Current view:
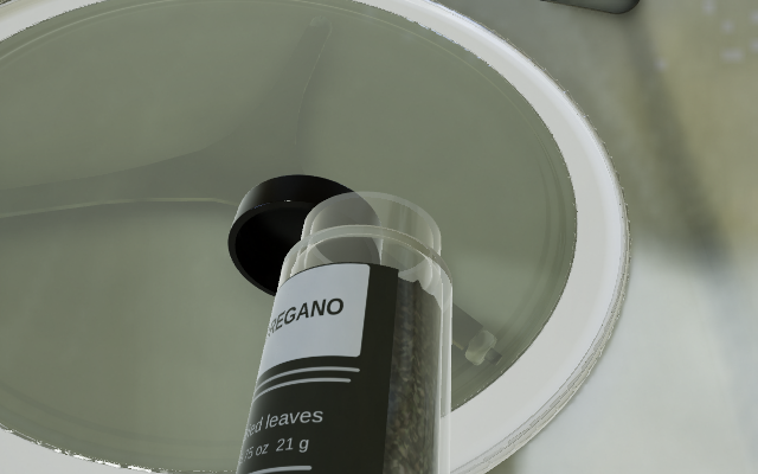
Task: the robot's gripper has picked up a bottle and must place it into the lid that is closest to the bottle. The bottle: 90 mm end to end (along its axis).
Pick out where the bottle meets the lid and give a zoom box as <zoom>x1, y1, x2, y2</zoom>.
<zoom>190, 14, 650, 474</zoom>
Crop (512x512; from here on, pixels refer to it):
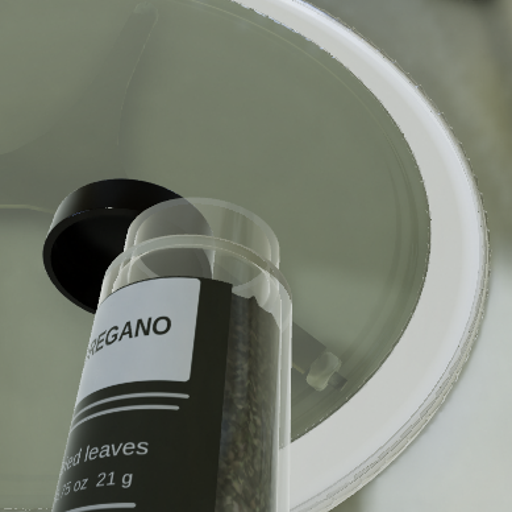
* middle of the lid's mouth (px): (126, 271)
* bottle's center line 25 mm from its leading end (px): (192, 337)
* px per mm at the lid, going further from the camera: 2.5
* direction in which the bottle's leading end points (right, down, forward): [0.08, -0.78, 0.63]
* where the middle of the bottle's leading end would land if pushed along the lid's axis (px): (203, 242)
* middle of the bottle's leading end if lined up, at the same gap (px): (125, 278)
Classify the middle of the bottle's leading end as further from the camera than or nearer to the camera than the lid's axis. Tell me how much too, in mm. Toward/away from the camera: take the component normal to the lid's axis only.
nearer, 16 mm
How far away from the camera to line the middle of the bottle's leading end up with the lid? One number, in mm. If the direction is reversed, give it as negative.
16
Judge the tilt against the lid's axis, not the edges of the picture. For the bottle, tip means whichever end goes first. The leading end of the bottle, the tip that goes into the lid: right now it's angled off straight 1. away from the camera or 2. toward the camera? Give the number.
2
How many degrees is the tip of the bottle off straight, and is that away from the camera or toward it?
5°, toward the camera
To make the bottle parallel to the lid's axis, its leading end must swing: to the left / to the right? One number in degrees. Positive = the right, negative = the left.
2
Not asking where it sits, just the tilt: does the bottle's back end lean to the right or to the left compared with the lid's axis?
right
